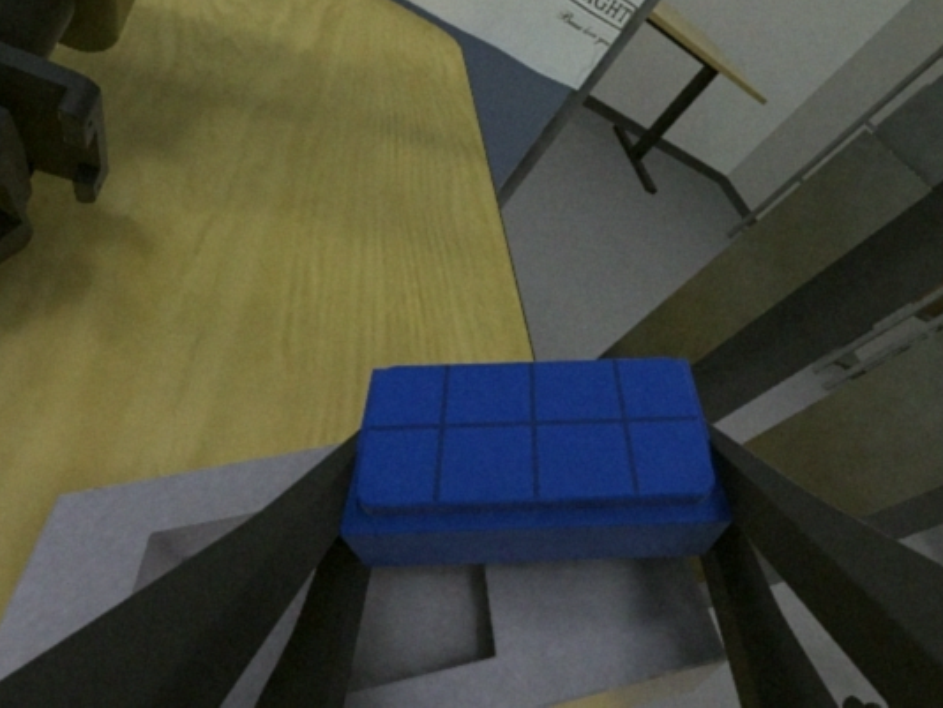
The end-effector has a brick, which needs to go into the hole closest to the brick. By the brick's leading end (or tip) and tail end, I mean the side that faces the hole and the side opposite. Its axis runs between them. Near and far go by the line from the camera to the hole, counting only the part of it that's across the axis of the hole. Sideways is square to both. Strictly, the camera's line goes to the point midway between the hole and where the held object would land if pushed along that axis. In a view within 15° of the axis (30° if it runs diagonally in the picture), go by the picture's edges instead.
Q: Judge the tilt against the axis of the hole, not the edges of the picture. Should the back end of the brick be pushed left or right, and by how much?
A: Right, 2°
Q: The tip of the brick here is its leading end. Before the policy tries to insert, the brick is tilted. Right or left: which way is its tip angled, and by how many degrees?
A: Right, 2 degrees
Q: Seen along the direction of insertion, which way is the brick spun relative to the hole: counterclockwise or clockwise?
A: It's spun clockwise.
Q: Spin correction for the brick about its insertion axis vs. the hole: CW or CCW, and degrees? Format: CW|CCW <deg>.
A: CCW 10
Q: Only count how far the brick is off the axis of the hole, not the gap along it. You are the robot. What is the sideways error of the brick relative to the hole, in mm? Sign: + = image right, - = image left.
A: +47.6 mm
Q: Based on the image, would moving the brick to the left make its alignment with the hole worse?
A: No
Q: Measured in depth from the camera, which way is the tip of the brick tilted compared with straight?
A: Away from the camera
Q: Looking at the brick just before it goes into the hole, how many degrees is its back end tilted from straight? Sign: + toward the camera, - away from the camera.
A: +4°
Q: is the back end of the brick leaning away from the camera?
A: no
